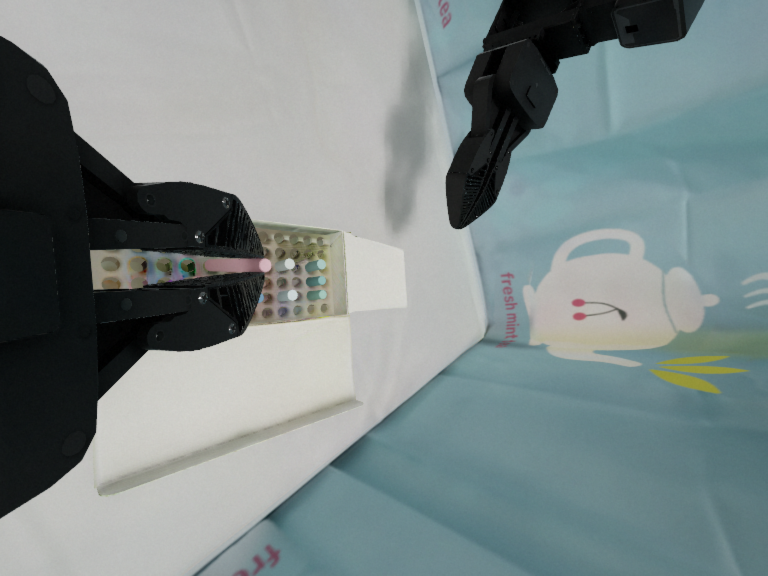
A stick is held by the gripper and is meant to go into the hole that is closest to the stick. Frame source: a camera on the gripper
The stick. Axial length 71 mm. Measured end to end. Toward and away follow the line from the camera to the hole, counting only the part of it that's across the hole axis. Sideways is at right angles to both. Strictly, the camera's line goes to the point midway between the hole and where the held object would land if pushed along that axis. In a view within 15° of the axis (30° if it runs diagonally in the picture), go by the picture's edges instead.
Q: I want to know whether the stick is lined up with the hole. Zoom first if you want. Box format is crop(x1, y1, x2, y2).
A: crop(180, 210, 280, 310)
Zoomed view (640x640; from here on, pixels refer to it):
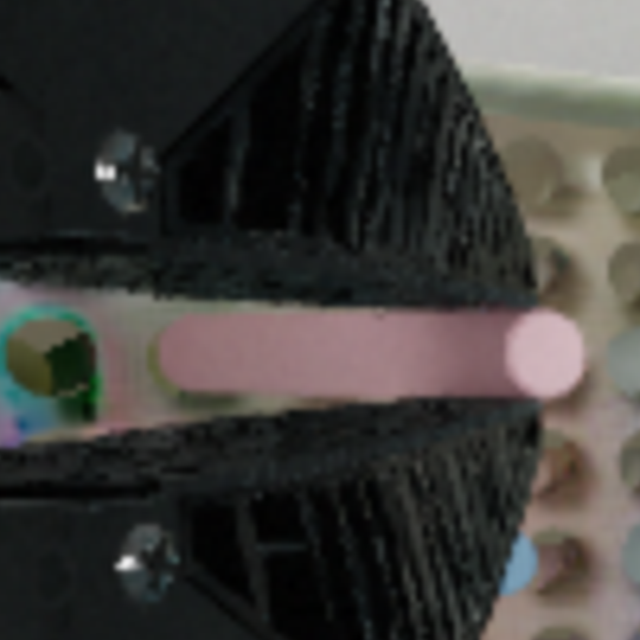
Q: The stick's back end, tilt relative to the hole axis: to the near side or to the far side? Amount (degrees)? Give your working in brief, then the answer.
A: Leading end at [198, 354]
50 mm back along its center line: [430, 354]
If it were straight, that would be at [358, 290]
The difference has a component of 39.0 px to the far side
At about 10.47 px/mm, that's 39.0 / 10.47 = 3.7 mm
Its back end leans asin(3.7 / 50) = 4° that way, so its leading end points to the near side
=> far side, 4 deg
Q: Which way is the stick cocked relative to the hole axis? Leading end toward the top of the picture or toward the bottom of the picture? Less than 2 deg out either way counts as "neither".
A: up
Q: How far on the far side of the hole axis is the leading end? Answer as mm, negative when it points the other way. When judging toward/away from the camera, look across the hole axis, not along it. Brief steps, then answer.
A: Leading end at [198, 354], hole at [189, 360]
Gap along the axis ≈ 4.8 mm
Pushed straight in, it lands at [186, 359]
Its miss has a component of 2.7 px to the near side
Scale that way ≈ 9.36 px/mm
Offset = 2.7 / 9.36 = 0.3 mm
=> -0.3
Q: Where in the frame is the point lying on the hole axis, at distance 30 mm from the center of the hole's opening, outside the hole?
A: [276, 325]
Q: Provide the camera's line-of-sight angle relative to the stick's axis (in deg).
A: 23 deg
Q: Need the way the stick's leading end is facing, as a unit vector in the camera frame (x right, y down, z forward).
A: [-0.78, -0.04, 0.62]
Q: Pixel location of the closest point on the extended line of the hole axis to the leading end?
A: [202, 355]
